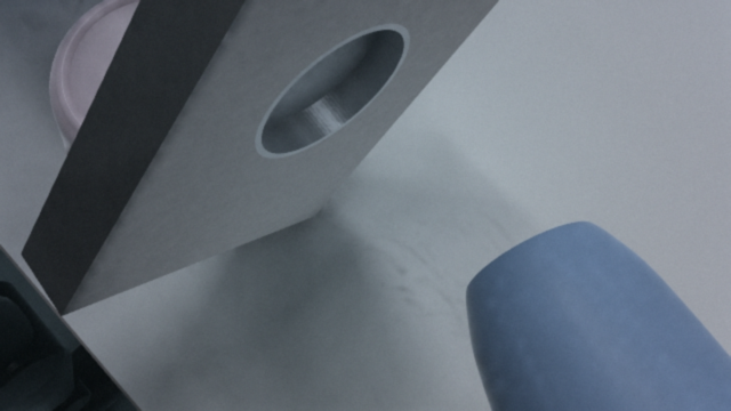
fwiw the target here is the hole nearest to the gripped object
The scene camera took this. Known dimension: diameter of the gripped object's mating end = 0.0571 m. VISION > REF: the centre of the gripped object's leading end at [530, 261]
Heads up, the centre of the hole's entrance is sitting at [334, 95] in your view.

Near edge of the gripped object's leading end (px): [521, 240]
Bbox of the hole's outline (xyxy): [261, 29, 403, 153]
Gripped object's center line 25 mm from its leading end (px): [570, 330]
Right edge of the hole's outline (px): [402, 37]
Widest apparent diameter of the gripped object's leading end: 150 px
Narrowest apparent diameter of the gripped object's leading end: 41 px
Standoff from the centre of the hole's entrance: 86.4 mm
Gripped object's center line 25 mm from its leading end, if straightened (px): [582, 323]
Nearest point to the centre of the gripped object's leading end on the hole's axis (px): [493, 290]
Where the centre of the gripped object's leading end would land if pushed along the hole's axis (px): [367, 67]

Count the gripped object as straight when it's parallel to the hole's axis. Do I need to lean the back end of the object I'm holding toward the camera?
No.

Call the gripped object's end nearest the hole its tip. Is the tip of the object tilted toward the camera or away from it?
away

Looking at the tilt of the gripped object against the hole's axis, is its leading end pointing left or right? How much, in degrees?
10° right

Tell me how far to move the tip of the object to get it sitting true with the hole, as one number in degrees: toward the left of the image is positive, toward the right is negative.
10°
